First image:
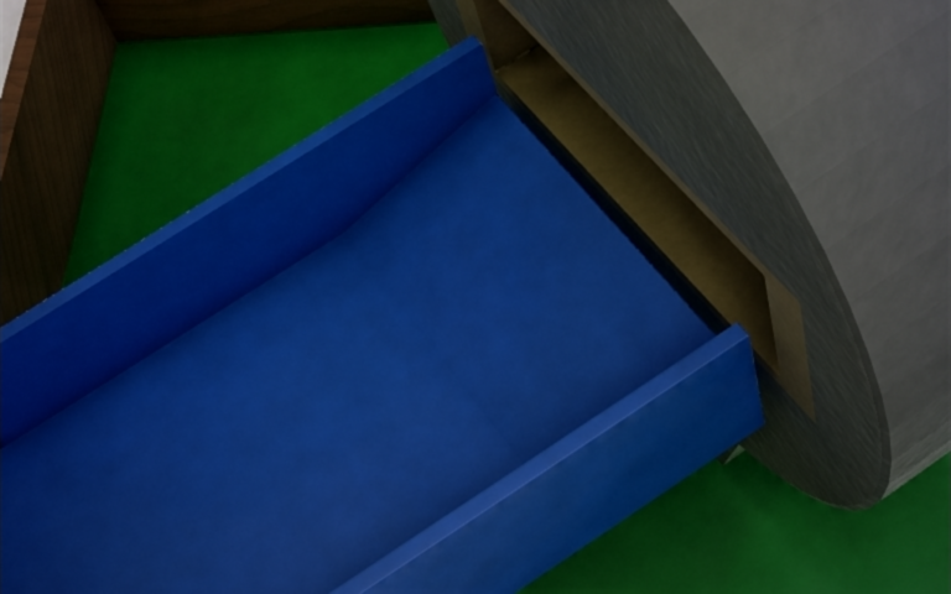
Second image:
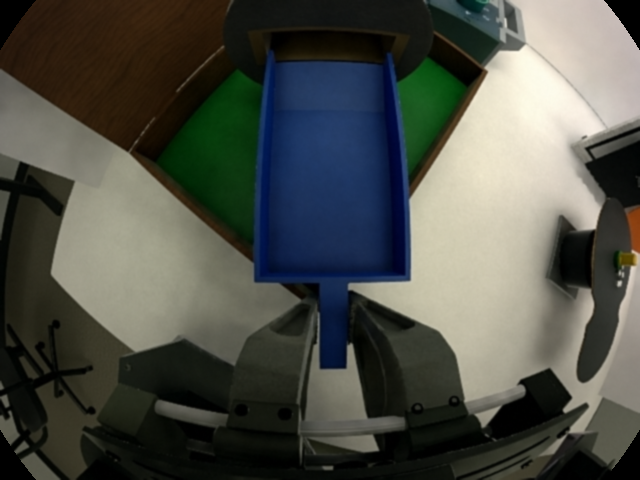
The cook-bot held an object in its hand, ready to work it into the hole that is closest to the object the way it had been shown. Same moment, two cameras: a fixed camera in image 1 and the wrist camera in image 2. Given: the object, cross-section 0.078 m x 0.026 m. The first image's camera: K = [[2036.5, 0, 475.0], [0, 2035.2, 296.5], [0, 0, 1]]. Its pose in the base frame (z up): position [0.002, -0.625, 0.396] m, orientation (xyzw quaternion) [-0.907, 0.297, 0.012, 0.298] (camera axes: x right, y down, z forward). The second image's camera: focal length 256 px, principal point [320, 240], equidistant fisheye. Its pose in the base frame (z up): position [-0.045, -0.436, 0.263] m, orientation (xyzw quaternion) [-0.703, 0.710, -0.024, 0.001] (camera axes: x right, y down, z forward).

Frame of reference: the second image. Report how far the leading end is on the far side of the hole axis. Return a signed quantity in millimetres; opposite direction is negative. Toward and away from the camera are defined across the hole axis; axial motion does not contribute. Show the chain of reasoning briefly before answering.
The second image: leading end at [329, 61], hole at [328, 45]
The first image: leading end at [614, 222], hole at [615, 163]
Let g be the gap along the axis, d the offset away from the second image's camera, and s the offset to the right in the second image
s ≈ -0.1 mm
In the second image it looks 11.0 mm out along the axis: 0.7 g + 0.71 d = 11.0
In the first image it looks 5.5 mm out along the axis: 0.97 g + 0.19 d - 0.16 s = 5.5
Solving: g = 3.2 mm, d = 12.3 mm
Final answer: +12.3
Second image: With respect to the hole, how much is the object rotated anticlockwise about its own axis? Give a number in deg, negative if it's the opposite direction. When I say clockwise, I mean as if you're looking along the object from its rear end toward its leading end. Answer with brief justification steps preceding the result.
Across its leading end, its midline runs from [271, 62] to [386, 65]
Matched to the hole, that would run from [270, 62] to [386, 65]
So it's rolled about 1° anticlockwise
Final answer: +1
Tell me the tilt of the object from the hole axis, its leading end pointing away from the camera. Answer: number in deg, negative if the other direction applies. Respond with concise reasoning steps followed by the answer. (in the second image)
Leading end at [329, 61]
50 mm back along its center line: [330, 122]
If it were straight, that would be at [332, 123]
The difference has a component of 0.4 px nearer to the camera
At about 0.78 px/mm, that's 0.4 / 0.78 = 0.5 mm
Its rear end leans asin(0.5 / 50) = 1° that way, so its leading end points further from the camera
Final answer: +1
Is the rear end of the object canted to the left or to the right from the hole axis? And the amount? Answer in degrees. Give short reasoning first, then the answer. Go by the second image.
Leading end at [329, 61]
50 mm back along its center line: [330, 122]
If it were straight, that would be at [332, 123]
The difference has a component of 1.0 px to the left
At about 1.71 px/mm, that's 1.0 / 1.71 = 0.6 mm
Its rear end leans asin(0.6 / 50) = 1° that way, so its leading end points to the right
Final answer: 1 degree left
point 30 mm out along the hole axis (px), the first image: [459, 267]
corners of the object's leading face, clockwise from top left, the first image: [472, 33], [750, 335], [765, 424], [502, 129]
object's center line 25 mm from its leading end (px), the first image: [486, 304]
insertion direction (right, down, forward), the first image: [0.82, -0.55, 0.16]
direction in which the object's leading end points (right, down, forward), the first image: [0.83, -0.54, 0.16]
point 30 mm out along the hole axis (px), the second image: [330, 80]
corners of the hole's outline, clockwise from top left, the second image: [261, 32], [396, 36], [385, 63], [268, 61]
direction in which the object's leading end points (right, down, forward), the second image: [0.00, -1.00, 0.05]
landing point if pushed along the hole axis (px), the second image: [329, 57]
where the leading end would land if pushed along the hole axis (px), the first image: [630, 211]
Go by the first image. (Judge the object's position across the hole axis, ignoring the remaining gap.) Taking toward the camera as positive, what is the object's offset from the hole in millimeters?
-9.6 mm
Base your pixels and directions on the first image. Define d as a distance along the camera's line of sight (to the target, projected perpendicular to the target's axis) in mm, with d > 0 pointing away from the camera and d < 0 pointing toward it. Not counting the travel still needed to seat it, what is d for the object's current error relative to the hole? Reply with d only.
9.6
